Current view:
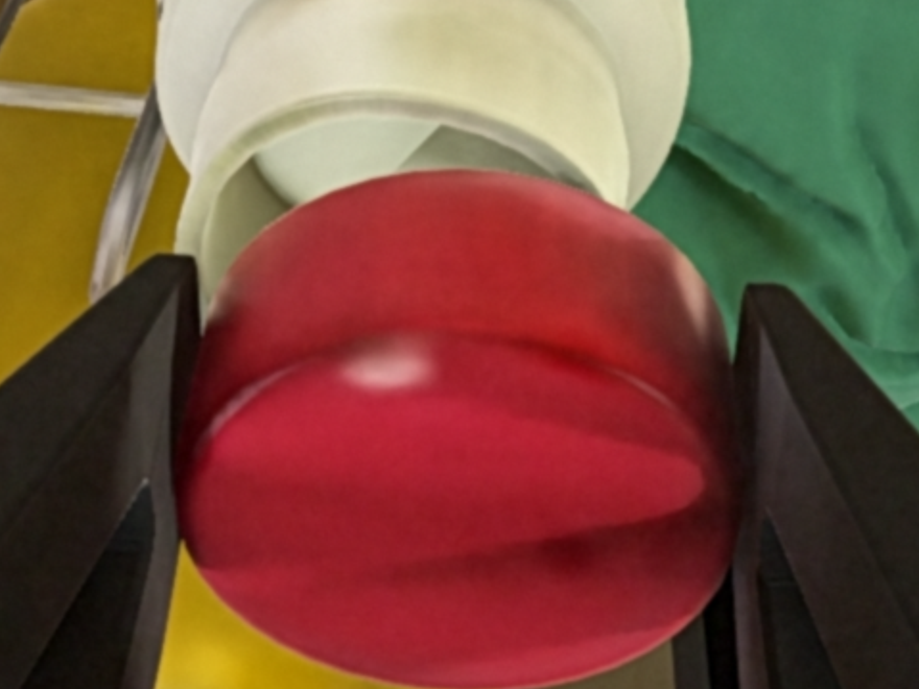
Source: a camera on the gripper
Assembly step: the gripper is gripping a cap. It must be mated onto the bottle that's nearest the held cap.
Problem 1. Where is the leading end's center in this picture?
x=466, y=365
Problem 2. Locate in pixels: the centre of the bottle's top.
x=397, y=275
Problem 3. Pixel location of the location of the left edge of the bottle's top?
x=169, y=256
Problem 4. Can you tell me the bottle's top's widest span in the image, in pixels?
455 px
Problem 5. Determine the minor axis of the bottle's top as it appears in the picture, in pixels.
334 px
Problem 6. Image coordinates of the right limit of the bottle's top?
x=625, y=294
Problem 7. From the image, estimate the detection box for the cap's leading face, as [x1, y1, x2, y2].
[205, 166, 728, 533]
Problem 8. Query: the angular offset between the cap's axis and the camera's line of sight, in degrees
49 degrees
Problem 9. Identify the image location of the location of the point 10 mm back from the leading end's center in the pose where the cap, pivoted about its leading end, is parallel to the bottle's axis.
x=459, y=482
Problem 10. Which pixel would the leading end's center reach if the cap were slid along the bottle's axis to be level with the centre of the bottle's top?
x=468, y=341
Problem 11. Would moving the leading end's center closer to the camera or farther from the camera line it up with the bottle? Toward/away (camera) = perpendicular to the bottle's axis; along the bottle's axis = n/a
closer
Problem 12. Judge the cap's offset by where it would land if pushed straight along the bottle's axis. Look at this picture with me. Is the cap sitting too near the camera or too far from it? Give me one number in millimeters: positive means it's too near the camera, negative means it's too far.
-6.0 mm
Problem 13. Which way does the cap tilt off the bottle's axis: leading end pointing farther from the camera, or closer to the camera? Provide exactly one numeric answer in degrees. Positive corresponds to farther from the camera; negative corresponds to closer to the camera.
-1
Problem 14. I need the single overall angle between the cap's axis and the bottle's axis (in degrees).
1 degree
